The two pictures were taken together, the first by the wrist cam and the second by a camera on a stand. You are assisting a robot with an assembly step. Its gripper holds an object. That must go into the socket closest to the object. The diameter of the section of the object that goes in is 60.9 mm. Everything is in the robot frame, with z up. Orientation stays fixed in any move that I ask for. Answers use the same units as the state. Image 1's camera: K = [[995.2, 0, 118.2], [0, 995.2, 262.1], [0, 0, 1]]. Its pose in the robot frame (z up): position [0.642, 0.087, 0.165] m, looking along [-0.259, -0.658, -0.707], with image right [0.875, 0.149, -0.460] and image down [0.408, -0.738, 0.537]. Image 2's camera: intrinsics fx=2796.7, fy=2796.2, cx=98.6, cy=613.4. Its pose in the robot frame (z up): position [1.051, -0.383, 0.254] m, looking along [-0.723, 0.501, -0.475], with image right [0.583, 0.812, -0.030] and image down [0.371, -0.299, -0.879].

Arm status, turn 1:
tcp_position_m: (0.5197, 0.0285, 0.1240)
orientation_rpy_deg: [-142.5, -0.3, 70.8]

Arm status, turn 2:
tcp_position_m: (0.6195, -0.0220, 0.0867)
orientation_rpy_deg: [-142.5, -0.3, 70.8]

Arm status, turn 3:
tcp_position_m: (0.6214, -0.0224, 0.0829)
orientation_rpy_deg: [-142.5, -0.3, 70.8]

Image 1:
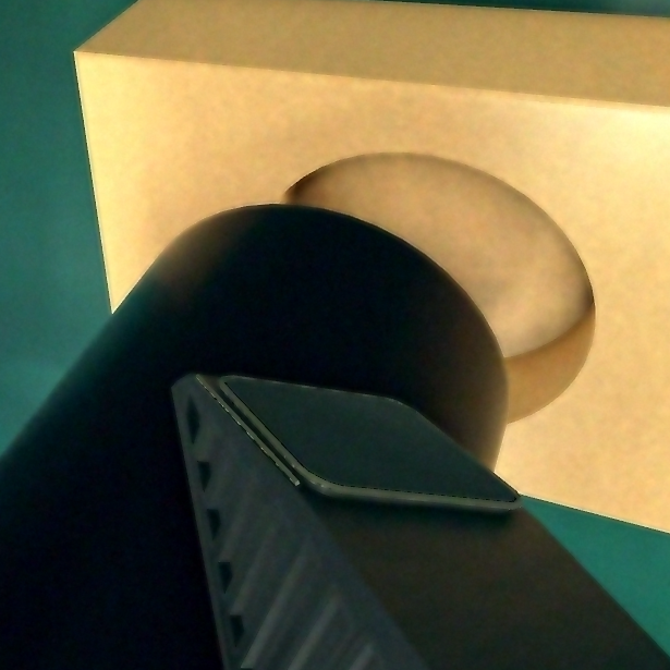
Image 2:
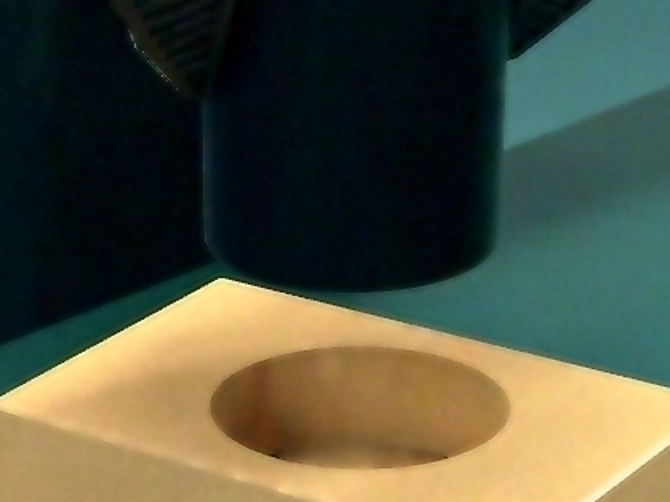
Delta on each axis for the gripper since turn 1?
(0.1017, -0.0509, -0.0411)
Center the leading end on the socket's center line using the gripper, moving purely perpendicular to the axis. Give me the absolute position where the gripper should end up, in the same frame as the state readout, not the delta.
(0.6317, -0.0283, 0.0829)
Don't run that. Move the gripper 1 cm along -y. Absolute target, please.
(0.6214, -0.0324, 0.0829)
